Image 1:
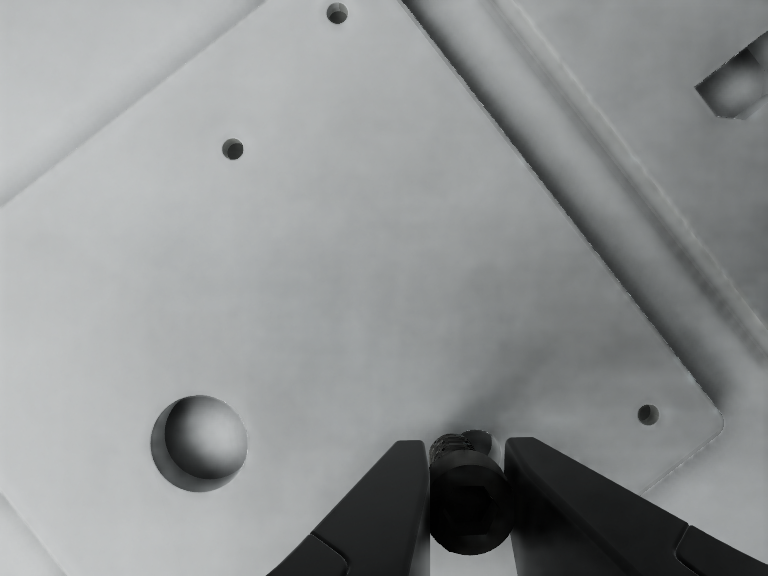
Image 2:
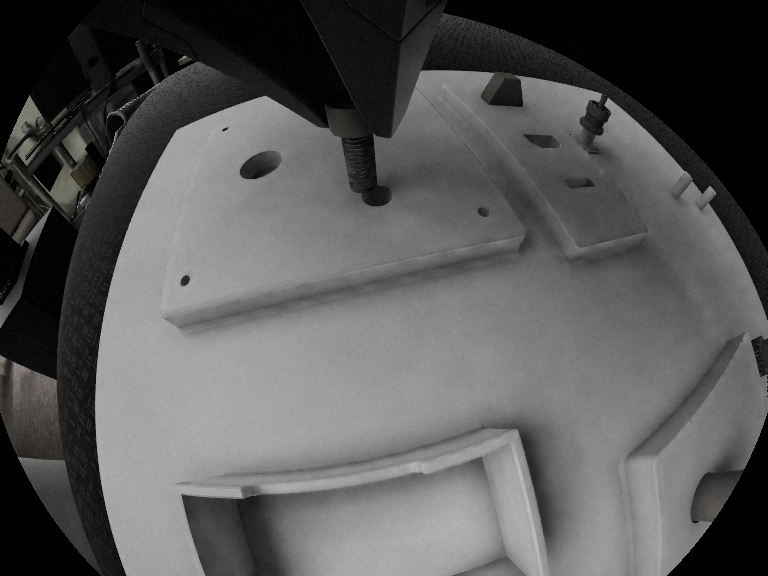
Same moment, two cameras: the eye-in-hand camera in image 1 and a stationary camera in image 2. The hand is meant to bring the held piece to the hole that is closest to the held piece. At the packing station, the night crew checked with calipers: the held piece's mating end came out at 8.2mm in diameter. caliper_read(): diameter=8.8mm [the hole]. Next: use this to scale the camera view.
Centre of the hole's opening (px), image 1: [475, 454]
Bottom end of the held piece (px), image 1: [451, 455]
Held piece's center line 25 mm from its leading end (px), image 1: [467, 502]
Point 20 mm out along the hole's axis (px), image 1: [492, 486]
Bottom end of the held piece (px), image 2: [363, 184]
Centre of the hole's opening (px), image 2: [377, 195]
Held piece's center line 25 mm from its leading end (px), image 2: [353, 109]
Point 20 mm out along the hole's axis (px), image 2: [373, 138]
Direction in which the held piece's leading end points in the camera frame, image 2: [0.04, 0.44, 0.89]
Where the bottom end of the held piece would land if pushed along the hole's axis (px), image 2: [364, 190]
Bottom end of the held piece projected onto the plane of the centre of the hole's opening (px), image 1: [450, 452]
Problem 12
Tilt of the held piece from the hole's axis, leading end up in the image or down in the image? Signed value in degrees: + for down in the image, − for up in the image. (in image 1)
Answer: -1
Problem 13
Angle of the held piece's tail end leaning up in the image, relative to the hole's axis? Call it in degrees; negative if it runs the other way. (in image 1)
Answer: -1
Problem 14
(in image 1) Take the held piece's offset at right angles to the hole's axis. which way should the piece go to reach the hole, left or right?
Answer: right
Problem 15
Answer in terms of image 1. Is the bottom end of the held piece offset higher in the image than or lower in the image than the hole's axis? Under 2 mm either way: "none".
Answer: none
